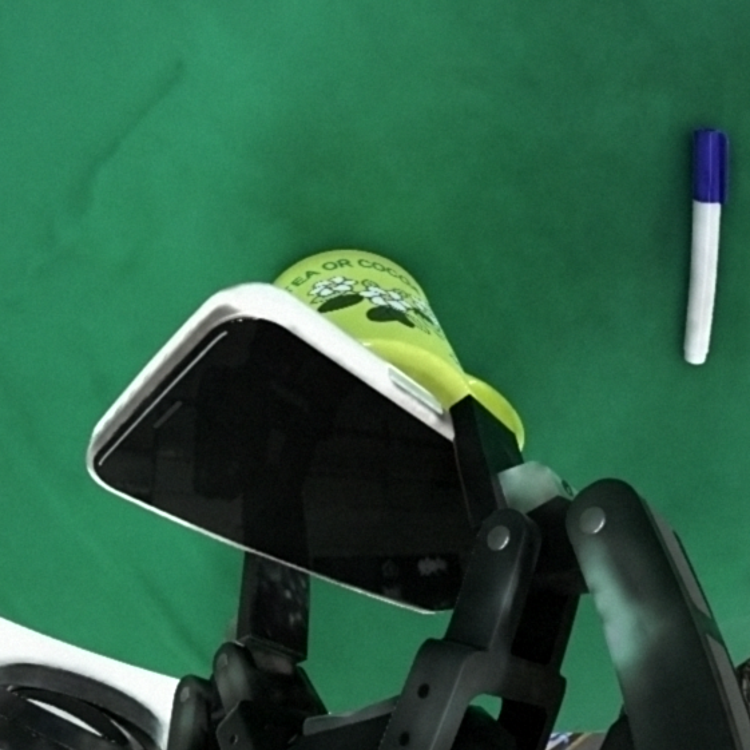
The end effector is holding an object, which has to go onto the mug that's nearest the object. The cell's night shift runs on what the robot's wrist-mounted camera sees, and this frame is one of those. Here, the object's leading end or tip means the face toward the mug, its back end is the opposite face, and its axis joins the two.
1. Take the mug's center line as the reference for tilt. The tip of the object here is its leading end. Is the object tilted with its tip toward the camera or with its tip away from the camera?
It's tilted 15° with its tip toward the camera.
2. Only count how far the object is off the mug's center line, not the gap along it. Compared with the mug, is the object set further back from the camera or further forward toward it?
Further forward
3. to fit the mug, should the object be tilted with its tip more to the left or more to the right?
left
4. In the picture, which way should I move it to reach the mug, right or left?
right
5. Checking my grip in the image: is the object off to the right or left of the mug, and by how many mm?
Left, 4 mm
